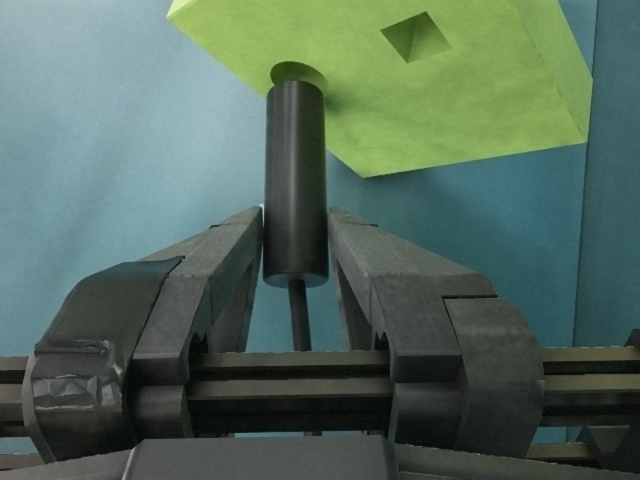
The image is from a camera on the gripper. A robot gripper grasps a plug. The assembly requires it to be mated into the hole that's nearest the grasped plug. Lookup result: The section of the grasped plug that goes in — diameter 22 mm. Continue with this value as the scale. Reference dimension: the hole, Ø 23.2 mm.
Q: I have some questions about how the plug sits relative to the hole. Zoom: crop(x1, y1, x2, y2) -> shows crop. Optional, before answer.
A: crop(110, 0, 450, 340)
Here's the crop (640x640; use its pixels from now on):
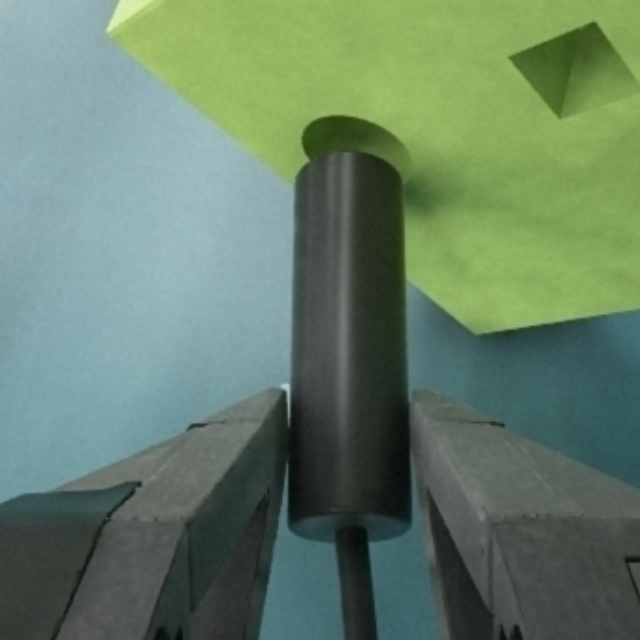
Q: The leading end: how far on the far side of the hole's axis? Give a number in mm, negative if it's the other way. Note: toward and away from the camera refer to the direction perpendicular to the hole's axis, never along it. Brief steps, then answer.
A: Leading end at [349, 183], hole at [357, 155]
Gap along the axis ≈ 5.3 mm
Pushed straight in, it lands at [355, 162]
Its miss has a component of 7.1 px farther from the camera
Scale that way ≈ 2.89 px/mm
Offset = 7.1 / 2.89 = 2.5 mm
So: +2.5
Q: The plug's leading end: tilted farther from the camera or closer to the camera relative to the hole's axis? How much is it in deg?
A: 5 degrees farther
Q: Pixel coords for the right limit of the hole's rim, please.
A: [411, 174]
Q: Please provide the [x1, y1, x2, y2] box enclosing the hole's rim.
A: [301, 115, 412, 191]
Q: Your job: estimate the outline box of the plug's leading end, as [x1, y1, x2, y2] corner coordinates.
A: [294, 148, 403, 215]
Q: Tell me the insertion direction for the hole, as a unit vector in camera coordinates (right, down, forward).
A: [0.24, -0.92, 0.31]
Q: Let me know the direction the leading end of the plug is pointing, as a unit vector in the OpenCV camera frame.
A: [-0.02, -0.94, 0.34]
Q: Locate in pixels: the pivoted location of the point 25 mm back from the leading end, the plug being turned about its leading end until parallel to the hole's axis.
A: [315, 291]
